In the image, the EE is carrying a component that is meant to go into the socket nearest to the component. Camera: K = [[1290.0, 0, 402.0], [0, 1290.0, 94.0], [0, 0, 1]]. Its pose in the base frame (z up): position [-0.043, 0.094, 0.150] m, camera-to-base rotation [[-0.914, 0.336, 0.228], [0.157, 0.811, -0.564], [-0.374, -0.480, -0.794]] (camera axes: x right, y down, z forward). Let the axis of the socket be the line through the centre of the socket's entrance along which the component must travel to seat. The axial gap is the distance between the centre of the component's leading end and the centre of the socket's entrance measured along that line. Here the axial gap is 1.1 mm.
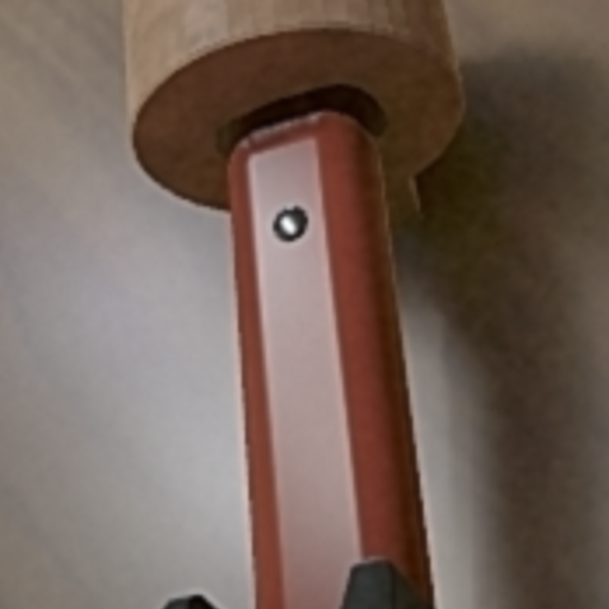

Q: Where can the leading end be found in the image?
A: [301, 128]

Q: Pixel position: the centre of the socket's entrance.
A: [300, 131]

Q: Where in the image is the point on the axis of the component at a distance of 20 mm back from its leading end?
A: [316, 290]

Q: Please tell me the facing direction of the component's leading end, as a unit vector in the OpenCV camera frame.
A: [-0.12, -0.88, 0.46]

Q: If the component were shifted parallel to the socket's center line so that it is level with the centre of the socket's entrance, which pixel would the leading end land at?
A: [300, 120]

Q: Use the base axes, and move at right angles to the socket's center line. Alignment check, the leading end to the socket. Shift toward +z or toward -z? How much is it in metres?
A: 0.002 m -z

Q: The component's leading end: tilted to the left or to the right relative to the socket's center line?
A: right

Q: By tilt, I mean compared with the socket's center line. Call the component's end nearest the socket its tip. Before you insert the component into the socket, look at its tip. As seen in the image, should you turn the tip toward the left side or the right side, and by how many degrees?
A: The left side, 2 degrees

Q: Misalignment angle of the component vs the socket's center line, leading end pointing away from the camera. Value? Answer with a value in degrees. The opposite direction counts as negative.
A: -7

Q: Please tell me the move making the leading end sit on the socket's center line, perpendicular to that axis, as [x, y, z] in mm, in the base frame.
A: [1.0, 0.0, -2.1]

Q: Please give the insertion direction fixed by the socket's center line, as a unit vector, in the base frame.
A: [0.00, -1.00, 0.00]

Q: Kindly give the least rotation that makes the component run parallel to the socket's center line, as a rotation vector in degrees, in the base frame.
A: [6, 0, 5]
